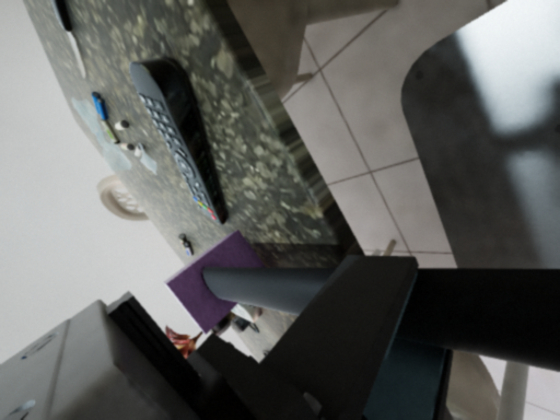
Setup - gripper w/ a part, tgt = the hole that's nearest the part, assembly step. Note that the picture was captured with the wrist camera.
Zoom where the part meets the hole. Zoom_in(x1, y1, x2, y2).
zoom_in(150, 200, 300, 350)
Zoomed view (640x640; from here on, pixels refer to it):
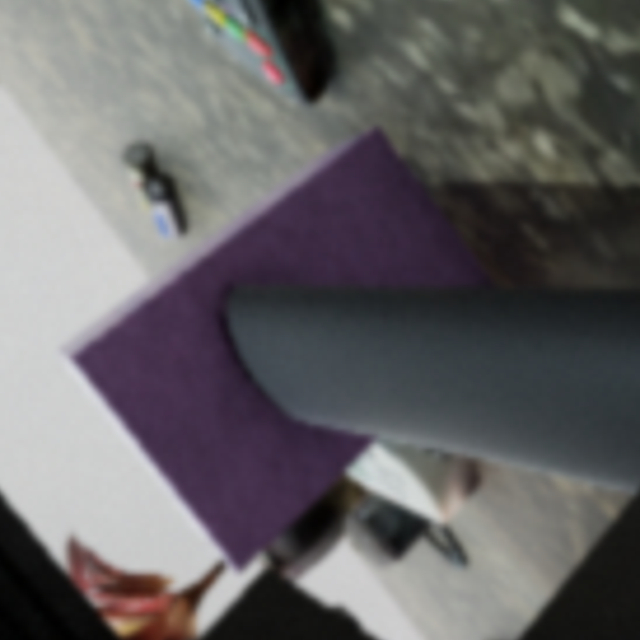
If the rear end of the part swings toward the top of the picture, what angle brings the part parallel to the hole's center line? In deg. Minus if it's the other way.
+2
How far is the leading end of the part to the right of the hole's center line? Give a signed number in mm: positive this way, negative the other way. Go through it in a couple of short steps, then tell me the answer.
Leading end at (267, 365), hole at (264, 362)
Gap along the axis ≈ 5.6 mm
Pushed straight in, it lands at (262, 364)
Its miss has a component of 1.8 px to the left
Scale that way ≈ 4.38 px/mm
Offset = 1.8 / 4.38 = 0.4 mm
Answer: -0.4
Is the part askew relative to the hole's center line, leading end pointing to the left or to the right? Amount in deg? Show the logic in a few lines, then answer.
Leading end at (267, 365)
50 mm back along its center line: (390, 383)
If it were straight, that would be at (328, 377)
The difference has a component of 65.2 px to the right
At about 5.19 px/mm, that's 65.2 / 5.19 = 12.6 mm
Its rear end leans asin(12.6 / 50) = 15° that way, so its leading end points to the left
Answer: Left, 15°
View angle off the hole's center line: 13°
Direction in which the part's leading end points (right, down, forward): [-0.68, 0.17, 0.72]
